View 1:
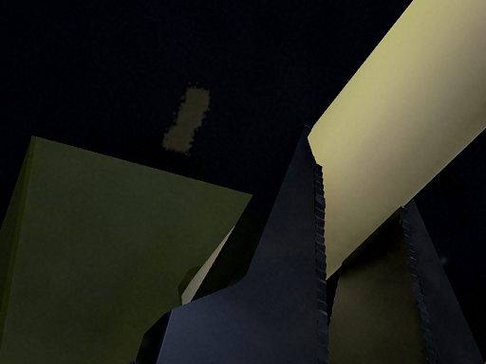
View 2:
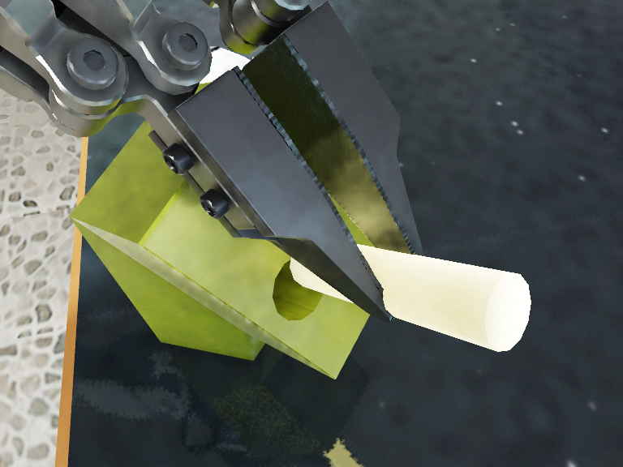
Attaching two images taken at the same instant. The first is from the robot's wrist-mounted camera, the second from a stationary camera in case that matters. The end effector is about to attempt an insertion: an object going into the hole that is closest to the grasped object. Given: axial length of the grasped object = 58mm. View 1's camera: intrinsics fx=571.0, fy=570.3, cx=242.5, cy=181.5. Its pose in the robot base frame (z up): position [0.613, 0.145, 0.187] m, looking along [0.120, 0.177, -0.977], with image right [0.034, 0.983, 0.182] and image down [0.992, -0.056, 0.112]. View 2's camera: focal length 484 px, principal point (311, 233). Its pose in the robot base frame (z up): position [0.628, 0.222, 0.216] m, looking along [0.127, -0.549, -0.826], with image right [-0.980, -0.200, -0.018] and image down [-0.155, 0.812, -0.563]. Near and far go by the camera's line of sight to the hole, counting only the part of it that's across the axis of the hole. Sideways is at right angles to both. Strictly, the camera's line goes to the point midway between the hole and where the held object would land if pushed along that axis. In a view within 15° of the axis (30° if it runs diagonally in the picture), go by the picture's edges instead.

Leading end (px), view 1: (222, 313)
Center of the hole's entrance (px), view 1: (229, 307)
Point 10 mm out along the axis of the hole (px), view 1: (256, 270)
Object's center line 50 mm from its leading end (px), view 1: (454, 59)
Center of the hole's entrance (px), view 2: (299, 288)
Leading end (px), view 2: (311, 261)
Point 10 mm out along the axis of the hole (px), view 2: (323, 296)
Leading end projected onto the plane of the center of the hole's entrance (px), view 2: (294, 257)
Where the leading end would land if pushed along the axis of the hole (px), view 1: (203, 339)
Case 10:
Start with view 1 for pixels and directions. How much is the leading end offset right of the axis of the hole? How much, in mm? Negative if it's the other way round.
0
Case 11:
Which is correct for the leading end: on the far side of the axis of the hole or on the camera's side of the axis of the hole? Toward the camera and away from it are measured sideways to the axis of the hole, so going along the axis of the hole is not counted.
Camera's side
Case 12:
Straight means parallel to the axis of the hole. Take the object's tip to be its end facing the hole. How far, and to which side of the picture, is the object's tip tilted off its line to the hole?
4° to the left
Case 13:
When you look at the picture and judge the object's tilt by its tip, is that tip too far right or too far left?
The tip is too far left.
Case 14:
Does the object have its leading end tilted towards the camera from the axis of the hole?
No
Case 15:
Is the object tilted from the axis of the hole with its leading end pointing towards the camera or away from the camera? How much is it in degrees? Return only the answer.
Away, 4 deg
